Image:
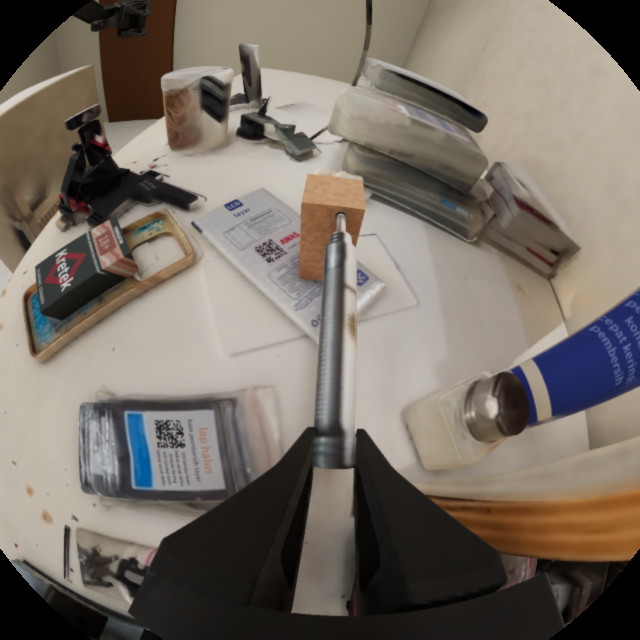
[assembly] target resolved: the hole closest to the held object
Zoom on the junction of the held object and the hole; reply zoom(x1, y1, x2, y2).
zoom(300, 160, 400, 260)
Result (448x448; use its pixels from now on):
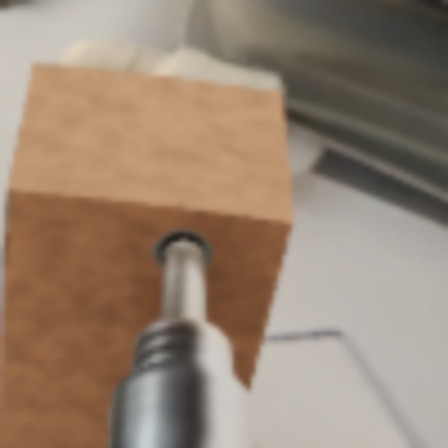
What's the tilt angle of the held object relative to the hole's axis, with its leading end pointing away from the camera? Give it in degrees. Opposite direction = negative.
-6
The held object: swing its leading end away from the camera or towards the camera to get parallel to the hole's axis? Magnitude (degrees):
Away, 6°
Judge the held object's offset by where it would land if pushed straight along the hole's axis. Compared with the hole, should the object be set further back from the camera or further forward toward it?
Further back
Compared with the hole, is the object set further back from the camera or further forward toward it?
Further forward
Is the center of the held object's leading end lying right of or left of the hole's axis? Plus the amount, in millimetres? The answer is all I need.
Right, 0.2 mm
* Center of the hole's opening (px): (182,252)
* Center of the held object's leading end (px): (183,254)
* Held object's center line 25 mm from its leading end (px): (181,399)
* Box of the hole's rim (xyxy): [157, 233, 207, 271]
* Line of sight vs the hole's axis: 38°
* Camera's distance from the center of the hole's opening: 16.9 cm
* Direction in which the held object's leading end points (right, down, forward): [0.06, -0.91, 0.40]
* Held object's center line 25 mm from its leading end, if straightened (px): (180,384)
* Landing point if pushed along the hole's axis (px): (184,233)
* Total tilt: 6°
